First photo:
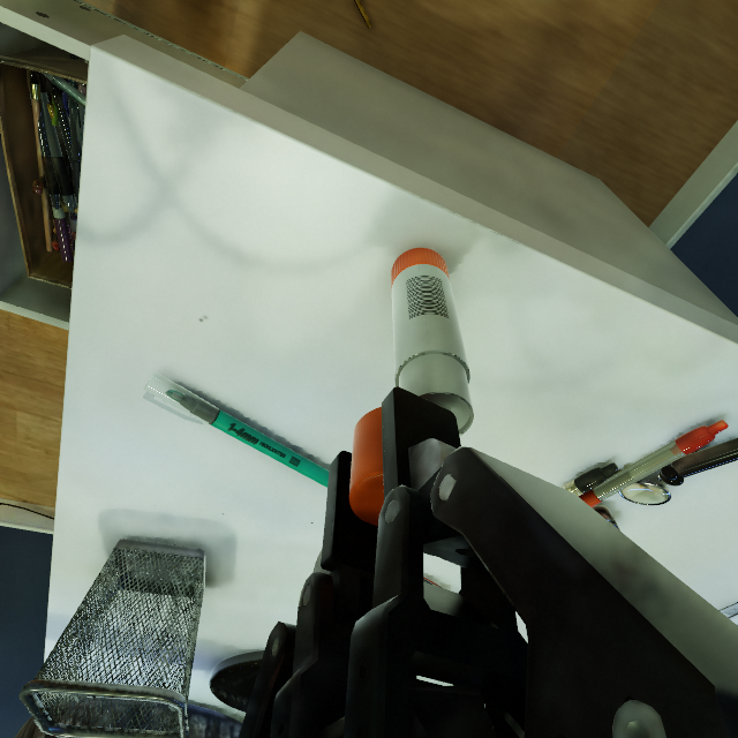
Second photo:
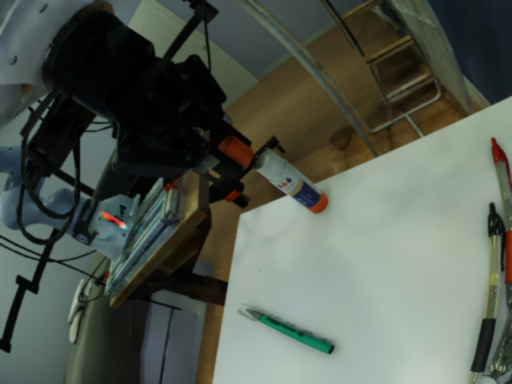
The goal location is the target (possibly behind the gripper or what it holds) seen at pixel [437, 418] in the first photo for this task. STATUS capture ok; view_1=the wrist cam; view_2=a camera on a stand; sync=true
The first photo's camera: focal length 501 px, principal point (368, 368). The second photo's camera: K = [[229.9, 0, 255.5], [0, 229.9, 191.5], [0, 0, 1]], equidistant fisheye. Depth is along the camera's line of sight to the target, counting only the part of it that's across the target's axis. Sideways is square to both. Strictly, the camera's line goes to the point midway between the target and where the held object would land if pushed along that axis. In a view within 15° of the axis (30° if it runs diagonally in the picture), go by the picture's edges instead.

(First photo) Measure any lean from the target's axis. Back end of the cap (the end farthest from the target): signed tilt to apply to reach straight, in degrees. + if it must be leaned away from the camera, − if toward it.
2°
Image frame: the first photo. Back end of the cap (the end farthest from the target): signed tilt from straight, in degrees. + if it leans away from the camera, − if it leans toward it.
-2°
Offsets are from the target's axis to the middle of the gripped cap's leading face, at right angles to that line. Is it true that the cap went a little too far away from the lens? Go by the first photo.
No
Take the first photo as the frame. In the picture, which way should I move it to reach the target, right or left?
right
